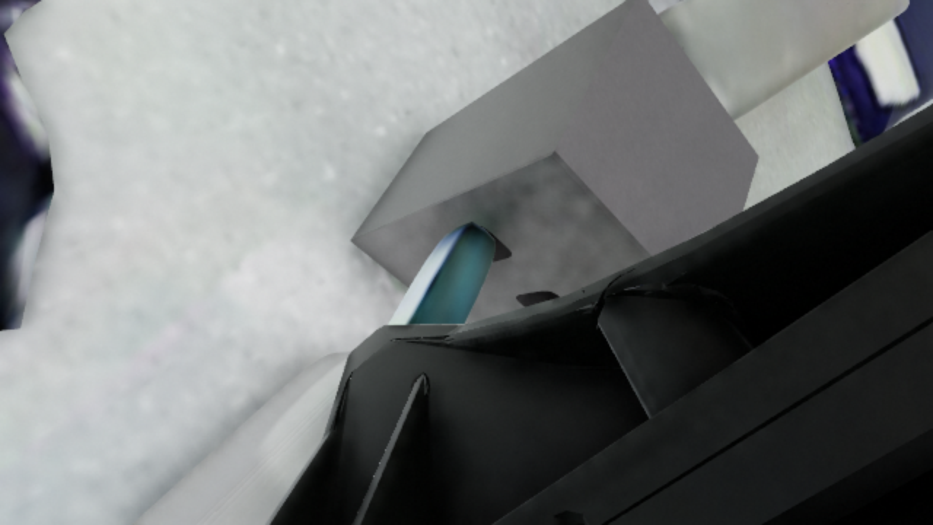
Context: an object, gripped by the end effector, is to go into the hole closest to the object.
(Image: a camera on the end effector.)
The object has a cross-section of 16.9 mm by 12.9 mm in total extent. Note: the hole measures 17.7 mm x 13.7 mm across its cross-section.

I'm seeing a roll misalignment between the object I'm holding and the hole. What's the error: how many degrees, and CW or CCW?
4.7° CCW
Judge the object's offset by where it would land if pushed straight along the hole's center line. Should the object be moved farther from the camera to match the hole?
Yes
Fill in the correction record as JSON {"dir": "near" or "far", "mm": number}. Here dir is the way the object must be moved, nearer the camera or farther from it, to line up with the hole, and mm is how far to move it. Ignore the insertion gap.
{"dir": "far", "mm": 8.0}
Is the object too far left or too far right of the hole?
left
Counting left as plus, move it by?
-2.7 mm
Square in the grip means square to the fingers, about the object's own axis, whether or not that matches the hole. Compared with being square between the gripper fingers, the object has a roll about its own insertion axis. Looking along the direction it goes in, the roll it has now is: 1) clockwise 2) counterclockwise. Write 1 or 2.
2
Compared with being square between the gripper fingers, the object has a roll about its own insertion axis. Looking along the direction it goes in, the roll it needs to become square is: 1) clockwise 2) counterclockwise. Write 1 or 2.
1
